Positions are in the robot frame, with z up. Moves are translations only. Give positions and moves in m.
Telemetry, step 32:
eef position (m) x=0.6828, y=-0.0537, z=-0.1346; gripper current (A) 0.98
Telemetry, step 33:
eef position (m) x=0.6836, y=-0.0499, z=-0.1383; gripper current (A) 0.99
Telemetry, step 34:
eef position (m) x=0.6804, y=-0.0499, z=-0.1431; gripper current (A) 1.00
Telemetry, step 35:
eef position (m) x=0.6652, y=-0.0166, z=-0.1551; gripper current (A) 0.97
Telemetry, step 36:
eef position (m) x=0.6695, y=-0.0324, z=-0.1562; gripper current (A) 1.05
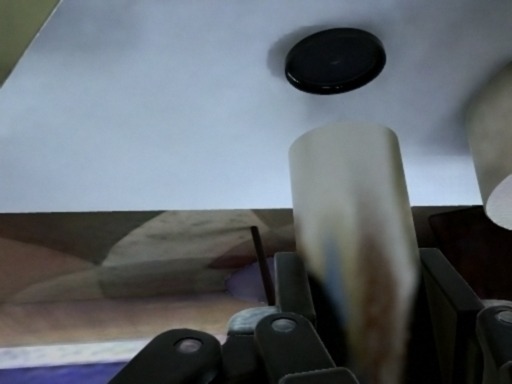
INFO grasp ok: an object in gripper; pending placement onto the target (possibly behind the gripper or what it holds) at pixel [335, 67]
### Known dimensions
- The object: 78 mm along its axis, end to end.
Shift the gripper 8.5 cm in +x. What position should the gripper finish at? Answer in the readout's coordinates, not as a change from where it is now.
x=0.7545, y=-0.0324, z=-0.1562
